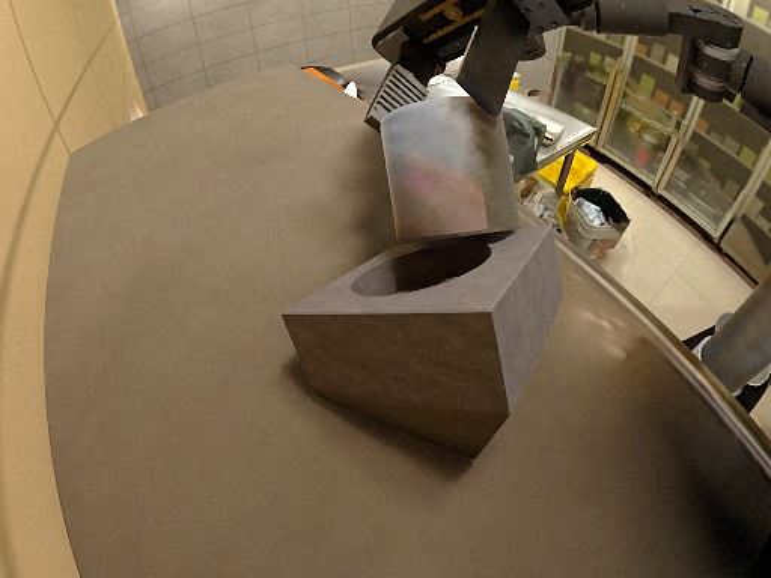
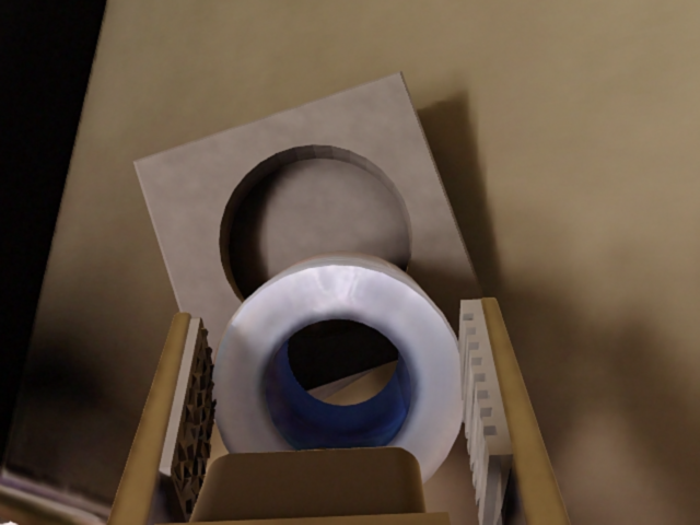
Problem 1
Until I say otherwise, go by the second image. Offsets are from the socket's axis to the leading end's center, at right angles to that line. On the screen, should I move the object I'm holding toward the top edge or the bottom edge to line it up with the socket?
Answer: top
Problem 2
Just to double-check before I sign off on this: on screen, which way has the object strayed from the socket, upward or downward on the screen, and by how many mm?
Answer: Downward, 32.5 mm
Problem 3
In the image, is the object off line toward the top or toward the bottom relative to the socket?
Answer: Toward the bottom
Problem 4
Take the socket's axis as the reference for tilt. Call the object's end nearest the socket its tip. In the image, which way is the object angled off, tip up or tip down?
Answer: Tip up
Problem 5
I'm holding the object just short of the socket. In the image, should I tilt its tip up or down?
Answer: Down
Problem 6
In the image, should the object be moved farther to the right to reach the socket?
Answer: No
